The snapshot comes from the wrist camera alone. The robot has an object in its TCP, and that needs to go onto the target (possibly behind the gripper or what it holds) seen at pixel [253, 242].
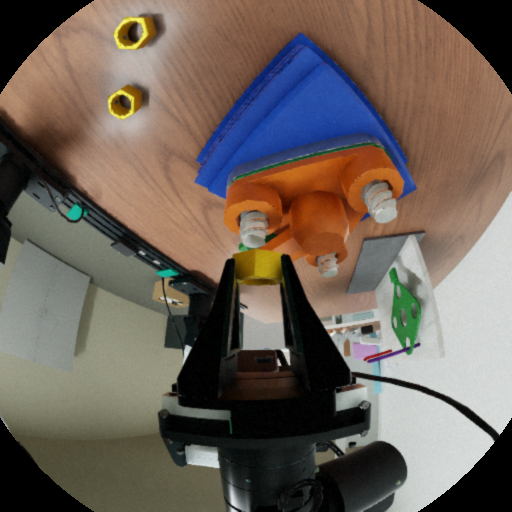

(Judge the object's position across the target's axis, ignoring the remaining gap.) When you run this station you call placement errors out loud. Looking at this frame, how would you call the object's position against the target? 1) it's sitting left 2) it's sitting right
2

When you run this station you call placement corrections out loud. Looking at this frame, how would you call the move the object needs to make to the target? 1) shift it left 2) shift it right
1

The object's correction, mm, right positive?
-3.4 mm

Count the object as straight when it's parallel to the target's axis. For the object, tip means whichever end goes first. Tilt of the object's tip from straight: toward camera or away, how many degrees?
Toward, 12°

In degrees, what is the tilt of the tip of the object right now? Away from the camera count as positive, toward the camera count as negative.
-12°

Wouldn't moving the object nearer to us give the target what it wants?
No

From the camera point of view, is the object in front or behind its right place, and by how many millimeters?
In front, 3.9 mm

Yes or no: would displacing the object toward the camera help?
No
